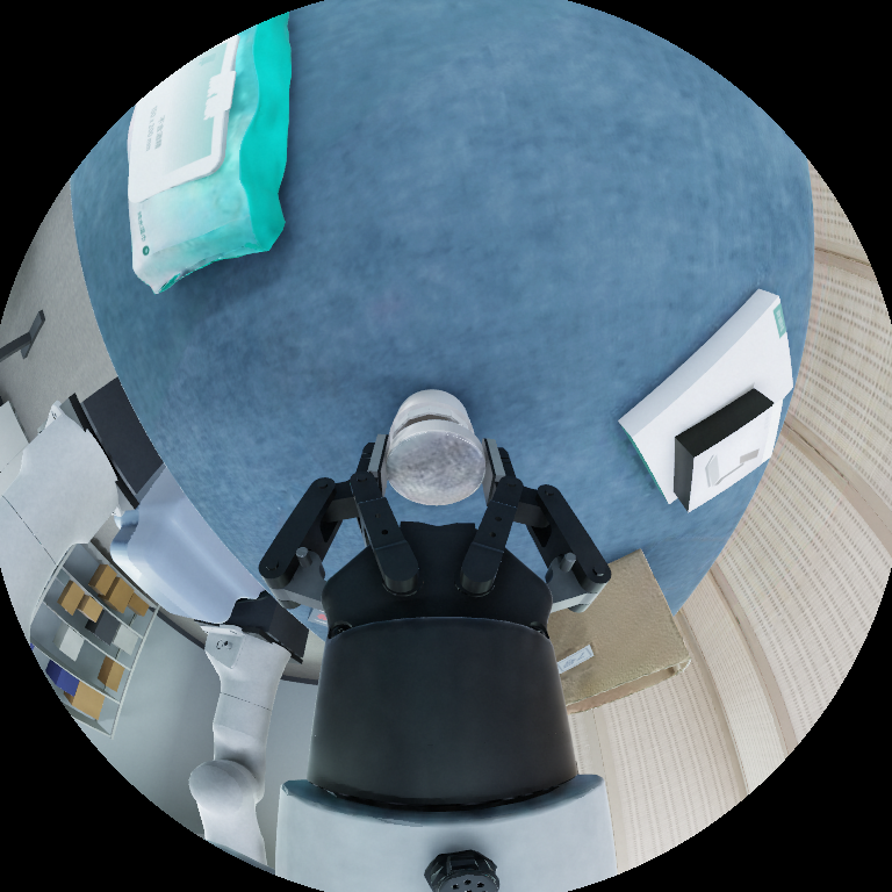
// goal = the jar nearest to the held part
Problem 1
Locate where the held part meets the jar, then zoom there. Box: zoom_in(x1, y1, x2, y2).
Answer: zoom_in(340, 380, 530, 570)
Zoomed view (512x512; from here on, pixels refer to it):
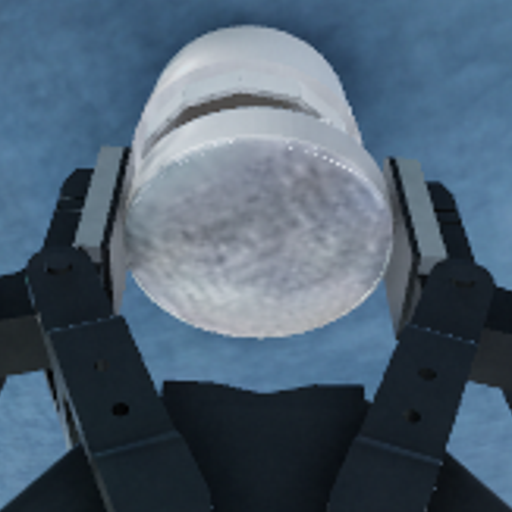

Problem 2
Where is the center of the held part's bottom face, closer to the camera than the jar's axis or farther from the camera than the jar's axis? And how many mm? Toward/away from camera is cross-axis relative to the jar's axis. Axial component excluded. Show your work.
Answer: Leading end at (258, 213), jar at (246, 183)
Gap along the axis ≈ 11.9 mm
Pushed straight on, it lands at (258, 182)
Its miss has a component of 1.8 px closer to the camera
Scale that way ≈ 3.62 px/mm
Offset = 1.8 / 3.62 = 0.5 mm
Final answer: 0.5 mm closer

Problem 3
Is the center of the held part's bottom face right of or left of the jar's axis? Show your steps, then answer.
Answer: Leading end at (258, 213), jar at (246, 183)
Gap along the axis ≈ 11.9 mm
Pushed straight on, it lands at (258, 182)
Its miss has a component of 11.9 px right
Scale that way ≈ 4.43 px/mm
Offset = 11.9 / 4.43 = 2.7 mm
Final answer: right

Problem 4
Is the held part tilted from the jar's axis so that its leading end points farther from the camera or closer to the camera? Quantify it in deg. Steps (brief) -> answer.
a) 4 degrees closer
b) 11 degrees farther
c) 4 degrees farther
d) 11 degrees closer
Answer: If it were straight, the held part would be seen about 37° from end-on
It's seen about 41° from end-on
Its tail end leans 41 - 37 = 4° farther from the camera, so its leading end points closer to the camera
Final answer: a

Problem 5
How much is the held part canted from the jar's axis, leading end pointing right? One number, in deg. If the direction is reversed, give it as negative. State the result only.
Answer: 0
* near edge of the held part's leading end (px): (260, 104)
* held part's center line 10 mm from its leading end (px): (258, 245)
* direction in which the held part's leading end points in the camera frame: [-0.02, -0.62, 0.78]
